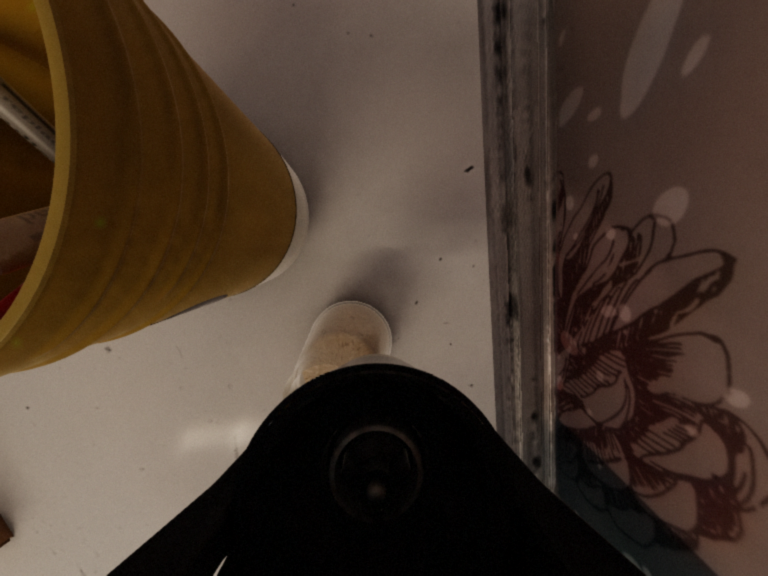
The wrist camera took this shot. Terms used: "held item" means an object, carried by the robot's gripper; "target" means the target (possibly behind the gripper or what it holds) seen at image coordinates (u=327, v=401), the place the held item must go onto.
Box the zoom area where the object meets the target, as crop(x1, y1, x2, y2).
crop(190, 256, 510, 576)
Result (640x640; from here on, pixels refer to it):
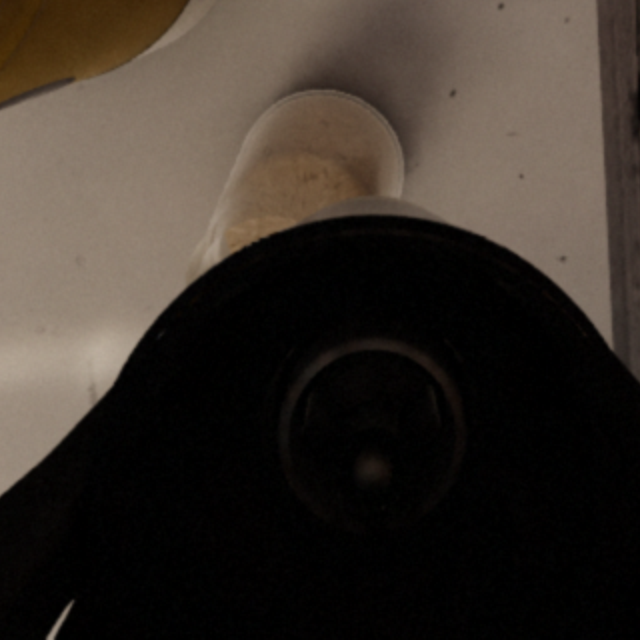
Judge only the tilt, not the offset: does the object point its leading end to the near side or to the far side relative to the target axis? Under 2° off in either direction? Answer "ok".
Far side
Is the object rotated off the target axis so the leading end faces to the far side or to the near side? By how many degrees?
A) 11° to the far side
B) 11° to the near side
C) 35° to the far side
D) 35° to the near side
A
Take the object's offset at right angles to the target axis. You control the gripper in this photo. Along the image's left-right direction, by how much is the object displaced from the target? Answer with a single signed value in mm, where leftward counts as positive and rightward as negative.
-21.4 mm
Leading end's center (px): (372, 306)
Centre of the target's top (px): (274, 291)
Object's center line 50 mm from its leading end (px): (372, 481)
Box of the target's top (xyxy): [185, 205, 364, 373]
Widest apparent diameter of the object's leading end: 226 px
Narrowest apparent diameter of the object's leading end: 218 px
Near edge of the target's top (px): (292, 207)
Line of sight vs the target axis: 33°
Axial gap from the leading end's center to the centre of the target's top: 5.2 mm
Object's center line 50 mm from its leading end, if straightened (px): (357, 561)
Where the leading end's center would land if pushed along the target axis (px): (373, 292)
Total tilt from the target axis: 11°
